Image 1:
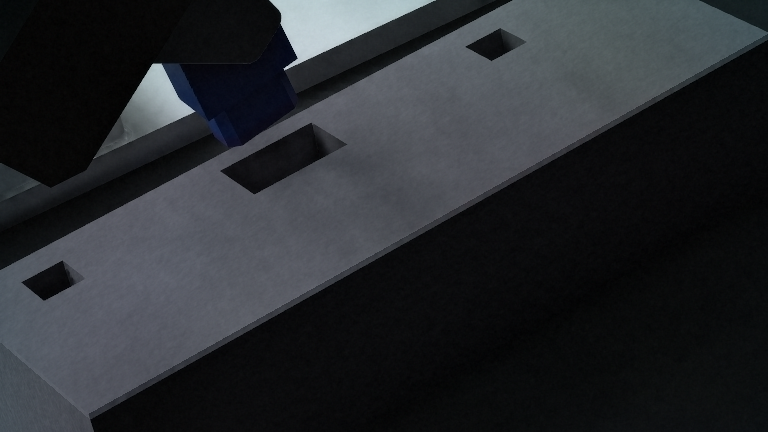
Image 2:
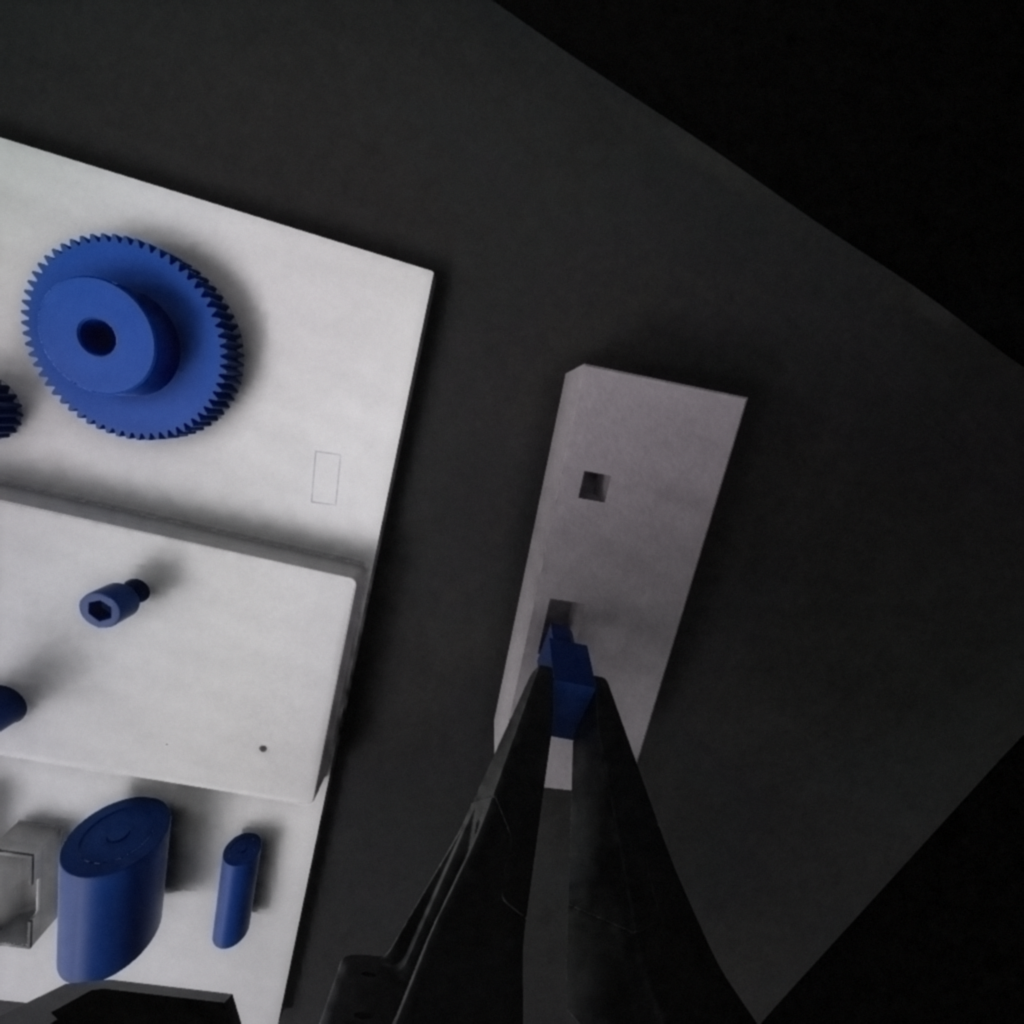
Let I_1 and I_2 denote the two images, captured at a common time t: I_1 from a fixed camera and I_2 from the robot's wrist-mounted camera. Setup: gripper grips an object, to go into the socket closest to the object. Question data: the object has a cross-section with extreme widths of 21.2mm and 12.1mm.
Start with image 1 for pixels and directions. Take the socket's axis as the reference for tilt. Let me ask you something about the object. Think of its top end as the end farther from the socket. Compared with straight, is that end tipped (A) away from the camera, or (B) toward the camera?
B
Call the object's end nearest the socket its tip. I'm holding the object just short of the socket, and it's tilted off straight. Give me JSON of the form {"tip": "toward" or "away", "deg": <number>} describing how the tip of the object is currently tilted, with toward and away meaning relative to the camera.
{"tip": "away", "deg": 4}
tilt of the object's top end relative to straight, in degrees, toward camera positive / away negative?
+4°
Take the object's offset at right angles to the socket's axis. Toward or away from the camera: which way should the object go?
Toward the camera
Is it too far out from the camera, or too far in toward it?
Too far out from the camera, 2 mm.
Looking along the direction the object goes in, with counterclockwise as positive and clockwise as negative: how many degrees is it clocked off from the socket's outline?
-3°
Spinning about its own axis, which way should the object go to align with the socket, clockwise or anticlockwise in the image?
It should go anticlockwise.
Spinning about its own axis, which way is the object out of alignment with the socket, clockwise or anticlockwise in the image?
It's out clockwise.
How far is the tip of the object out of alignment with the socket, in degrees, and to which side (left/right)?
10 degrees, right
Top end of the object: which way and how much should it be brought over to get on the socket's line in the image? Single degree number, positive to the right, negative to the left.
10°
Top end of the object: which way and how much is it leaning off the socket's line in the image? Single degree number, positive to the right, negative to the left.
-10°
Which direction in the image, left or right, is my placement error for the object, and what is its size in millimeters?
Left, 3 mm
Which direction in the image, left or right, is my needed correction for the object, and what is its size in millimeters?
Right, 3 mm
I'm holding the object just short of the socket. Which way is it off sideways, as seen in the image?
Left.
